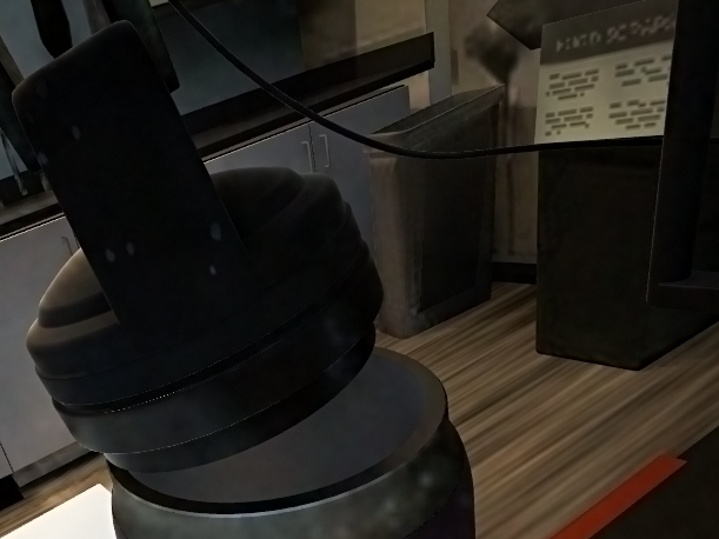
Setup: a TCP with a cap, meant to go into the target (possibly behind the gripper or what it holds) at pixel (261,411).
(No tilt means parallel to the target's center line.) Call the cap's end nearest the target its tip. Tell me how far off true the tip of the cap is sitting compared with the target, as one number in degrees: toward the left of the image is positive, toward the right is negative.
-12°
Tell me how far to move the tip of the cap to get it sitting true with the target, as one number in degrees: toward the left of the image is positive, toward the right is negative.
12°
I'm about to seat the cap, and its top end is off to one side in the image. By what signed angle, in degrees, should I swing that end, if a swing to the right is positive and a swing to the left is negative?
12°
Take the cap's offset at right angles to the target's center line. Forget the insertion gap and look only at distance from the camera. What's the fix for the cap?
Move it toward the camera.
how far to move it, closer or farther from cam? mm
closer, 5.4 mm
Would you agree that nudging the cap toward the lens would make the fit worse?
No
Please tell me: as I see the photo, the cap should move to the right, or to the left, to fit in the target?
To the right
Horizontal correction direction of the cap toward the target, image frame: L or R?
R
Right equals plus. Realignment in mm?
6.3 mm
